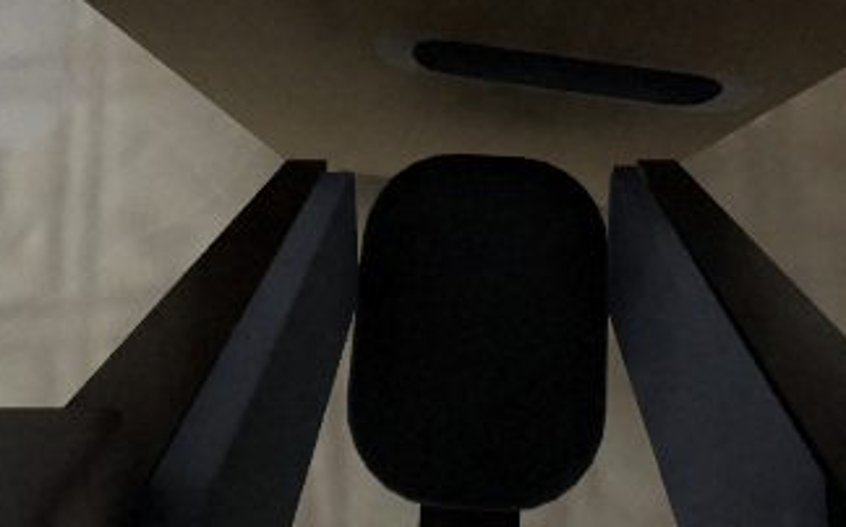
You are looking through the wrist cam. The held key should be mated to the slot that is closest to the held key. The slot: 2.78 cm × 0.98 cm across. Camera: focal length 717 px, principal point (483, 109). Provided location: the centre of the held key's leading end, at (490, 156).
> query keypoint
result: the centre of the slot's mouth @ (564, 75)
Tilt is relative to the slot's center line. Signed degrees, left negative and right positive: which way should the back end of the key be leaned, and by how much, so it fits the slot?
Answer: -4°
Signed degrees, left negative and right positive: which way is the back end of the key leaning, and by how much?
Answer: +4°
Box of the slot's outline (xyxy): [412, 41, 721, 104]
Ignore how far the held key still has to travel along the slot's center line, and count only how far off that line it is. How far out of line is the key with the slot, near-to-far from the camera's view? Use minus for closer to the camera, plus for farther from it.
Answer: +17.8 mm
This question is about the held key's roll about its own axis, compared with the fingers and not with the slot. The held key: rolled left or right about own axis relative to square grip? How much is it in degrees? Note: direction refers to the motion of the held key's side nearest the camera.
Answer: Left, 1°
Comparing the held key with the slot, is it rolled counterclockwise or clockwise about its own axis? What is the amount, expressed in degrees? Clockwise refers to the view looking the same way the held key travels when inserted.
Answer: Counterclockwise, 3°
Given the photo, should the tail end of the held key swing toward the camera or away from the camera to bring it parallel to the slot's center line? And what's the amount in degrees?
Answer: Toward, 1°
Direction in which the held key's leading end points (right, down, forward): [0.06, -0.97, 0.24]
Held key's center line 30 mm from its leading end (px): (473, 442)
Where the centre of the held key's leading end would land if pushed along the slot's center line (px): (496, 115)
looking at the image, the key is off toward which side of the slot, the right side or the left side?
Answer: the left side
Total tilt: 4°
